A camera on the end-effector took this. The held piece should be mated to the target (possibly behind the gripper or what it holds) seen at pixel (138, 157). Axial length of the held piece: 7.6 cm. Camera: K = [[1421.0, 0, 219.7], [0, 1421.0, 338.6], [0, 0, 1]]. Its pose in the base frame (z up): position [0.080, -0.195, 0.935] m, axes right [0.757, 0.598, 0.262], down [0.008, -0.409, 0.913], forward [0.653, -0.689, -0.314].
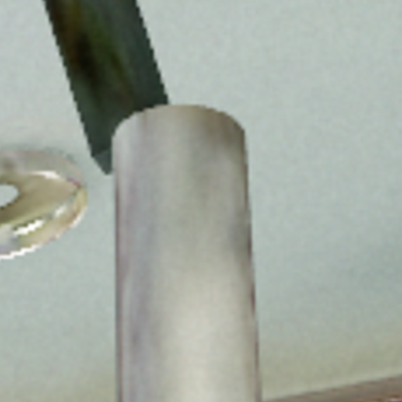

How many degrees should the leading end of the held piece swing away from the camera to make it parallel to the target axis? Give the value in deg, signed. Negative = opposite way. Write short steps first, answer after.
If it were straight, the held piece would be seen about 64° from end-on
It's seen about 58° from end-on
Its tail end leans 64 - 58 = 6° toward the camera, so its leading end points away from the camera
Final answer: -6

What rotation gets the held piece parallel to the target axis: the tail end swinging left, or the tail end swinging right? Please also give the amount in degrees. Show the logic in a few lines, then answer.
Leading end at (179, 141)
20 mm back along its center line: (186, 337)
If it were straight, that would be at (236, 337)
The difference has a component of 48.0 px left
At about 11.39 px/mm, that's 48.0 / 11.39 = 4.2 mm
Its tail end leans asin(4.2 / 20) = 12° that way, so its leading end points right
Final answer: right, 12 deg

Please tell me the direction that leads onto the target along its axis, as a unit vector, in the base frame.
[0.00, 0.00, -1.00]

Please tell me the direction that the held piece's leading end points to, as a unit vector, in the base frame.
[0.23, 0.07, -0.97]

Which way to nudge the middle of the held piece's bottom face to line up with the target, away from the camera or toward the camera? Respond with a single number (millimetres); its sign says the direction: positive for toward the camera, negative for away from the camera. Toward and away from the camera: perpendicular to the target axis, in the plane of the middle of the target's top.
-5.7

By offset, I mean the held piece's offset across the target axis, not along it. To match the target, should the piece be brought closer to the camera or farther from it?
Farther

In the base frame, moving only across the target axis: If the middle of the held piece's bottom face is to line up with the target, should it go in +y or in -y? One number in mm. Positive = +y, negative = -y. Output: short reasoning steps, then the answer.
Move right ≈ -4.1 mm, along [0.73, 0.68, 0.00]
Move away from the camera ≈ 5.7 mm, along [0.68, -0.73, 0.00]
y: -4.1 × 0.68 + 5.7 × -0.73 = -6.9 mm
Final answer: -6.9
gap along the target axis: 2.4 mm
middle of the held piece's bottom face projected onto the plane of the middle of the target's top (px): (173, 119)
